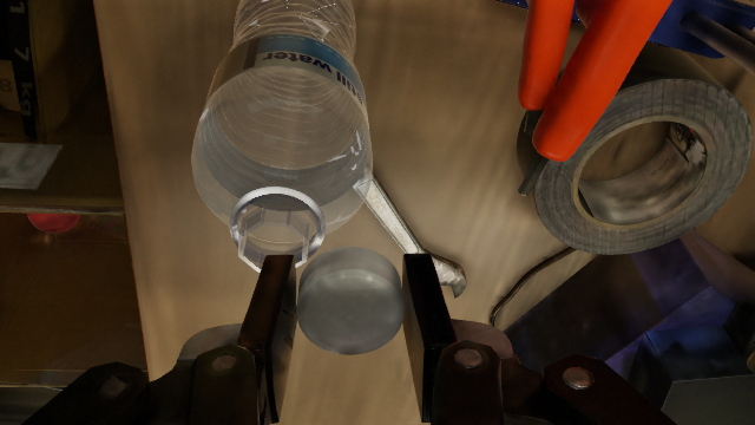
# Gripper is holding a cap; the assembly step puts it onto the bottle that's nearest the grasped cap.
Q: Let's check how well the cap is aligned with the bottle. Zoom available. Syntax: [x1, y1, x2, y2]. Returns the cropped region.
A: [190, 65, 550, 425]
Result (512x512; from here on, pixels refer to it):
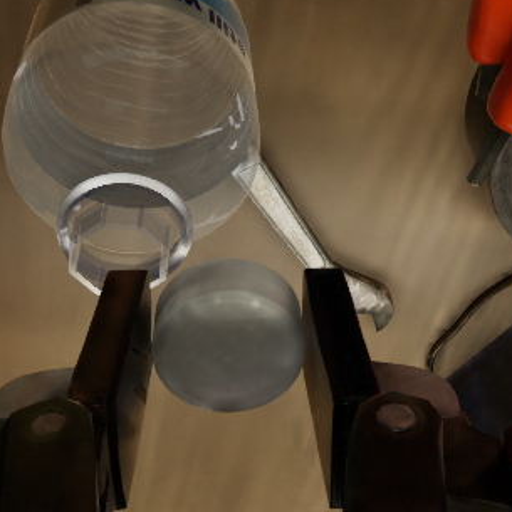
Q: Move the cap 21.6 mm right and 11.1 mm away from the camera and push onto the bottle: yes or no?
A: No. That move goes the wrong way. Swing the cap's rear end 7° away from the camera, pivoting on its leading end. Shift the cap 21.6 mm left and 11.1 mm away from the camera. Then push it straight on.
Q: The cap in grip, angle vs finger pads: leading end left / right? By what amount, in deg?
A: Left, 1°
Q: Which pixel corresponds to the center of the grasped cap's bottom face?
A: x=228, y=319
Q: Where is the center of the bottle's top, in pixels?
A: x=118, y=261
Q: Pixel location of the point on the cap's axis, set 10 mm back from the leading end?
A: x=228, y=356
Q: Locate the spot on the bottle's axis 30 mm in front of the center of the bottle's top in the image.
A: x=104, y=373
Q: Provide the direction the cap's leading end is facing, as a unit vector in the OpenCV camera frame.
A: [-0.04, -0.53, 0.85]
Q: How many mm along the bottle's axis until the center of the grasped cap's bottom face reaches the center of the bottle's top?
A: 25.8 mm
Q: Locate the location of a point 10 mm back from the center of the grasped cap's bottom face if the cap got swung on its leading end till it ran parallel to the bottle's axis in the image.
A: x=229, y=361
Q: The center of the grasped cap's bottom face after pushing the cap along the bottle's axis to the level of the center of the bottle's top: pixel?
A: x=226, y=226
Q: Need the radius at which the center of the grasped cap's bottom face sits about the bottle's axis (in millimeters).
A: 24.3 mm
